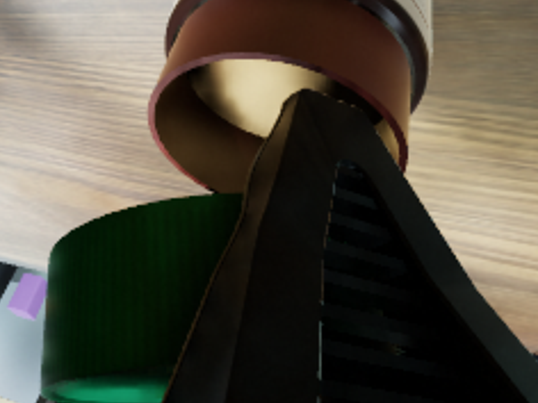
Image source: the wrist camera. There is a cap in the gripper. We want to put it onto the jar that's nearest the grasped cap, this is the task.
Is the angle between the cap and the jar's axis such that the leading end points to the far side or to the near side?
near side

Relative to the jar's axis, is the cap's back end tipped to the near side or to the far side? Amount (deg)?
far side, 4°

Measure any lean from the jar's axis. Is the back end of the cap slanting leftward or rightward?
It slants rightward.

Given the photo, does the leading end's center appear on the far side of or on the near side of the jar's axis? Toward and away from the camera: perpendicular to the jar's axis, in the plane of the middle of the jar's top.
far side

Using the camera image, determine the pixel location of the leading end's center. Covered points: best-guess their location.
[212, 259]

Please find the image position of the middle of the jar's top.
[268, 147]

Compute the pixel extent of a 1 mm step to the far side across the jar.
2.5

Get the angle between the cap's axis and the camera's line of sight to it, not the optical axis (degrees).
72°

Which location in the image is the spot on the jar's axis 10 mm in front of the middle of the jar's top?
[259, 183]

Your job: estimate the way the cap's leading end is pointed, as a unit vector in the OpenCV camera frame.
[-0.06, -0.82, 0.57]

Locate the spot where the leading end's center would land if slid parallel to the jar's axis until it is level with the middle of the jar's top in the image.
[240, 160]

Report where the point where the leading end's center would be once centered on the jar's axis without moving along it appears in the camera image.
[242, 251]
